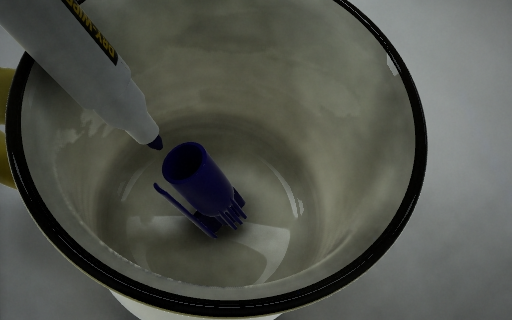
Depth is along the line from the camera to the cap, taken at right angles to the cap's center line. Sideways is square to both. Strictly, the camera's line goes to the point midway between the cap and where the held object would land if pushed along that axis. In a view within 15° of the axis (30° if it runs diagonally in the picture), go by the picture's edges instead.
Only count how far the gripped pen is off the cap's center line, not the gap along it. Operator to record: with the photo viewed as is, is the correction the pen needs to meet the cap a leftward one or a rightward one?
Rightward
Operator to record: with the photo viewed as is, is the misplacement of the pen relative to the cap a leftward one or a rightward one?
Leftward
